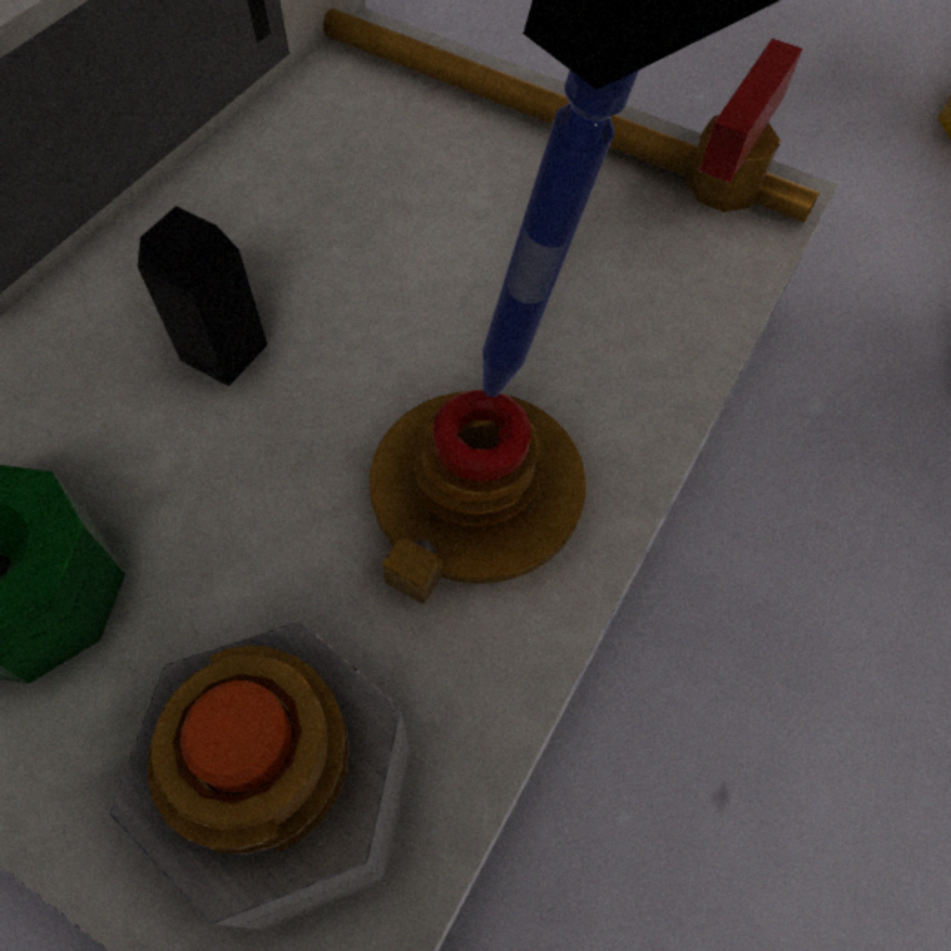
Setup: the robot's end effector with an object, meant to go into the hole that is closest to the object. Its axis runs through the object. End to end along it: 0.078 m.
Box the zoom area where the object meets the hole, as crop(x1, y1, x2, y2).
crop(350, 310, 550, 510)
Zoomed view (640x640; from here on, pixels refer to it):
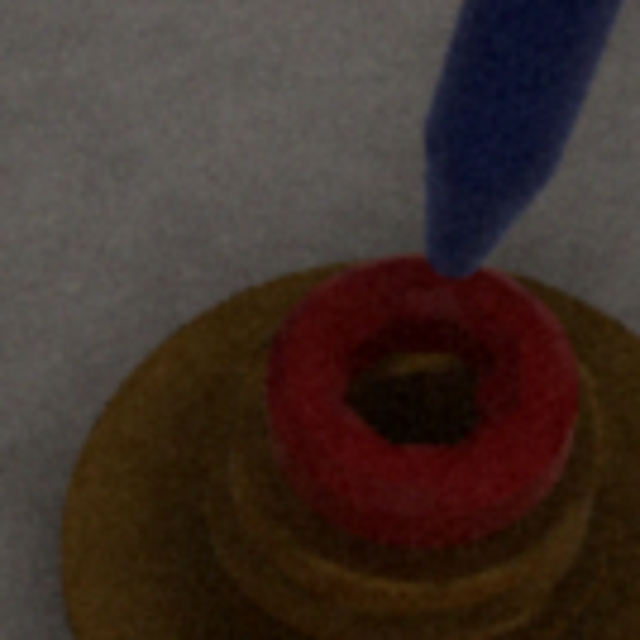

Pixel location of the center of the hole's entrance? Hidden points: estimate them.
(423, 368)

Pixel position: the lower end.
(452, 255)

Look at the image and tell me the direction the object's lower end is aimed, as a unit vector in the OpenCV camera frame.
[-0.18, 0.48, 0.86]

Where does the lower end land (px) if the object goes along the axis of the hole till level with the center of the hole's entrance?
(451, 269)

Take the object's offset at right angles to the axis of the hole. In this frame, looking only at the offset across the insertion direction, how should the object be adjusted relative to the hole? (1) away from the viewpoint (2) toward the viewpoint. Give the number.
2

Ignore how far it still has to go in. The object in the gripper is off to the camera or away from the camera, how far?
Away from the camera, 7 mm.

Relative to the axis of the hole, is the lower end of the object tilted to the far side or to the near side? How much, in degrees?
0 degrees

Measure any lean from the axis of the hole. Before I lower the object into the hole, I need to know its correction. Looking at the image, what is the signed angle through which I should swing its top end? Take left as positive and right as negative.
9°

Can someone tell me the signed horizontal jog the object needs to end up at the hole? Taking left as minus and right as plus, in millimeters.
-1 mm

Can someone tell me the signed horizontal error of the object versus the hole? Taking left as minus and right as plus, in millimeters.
+1 mm
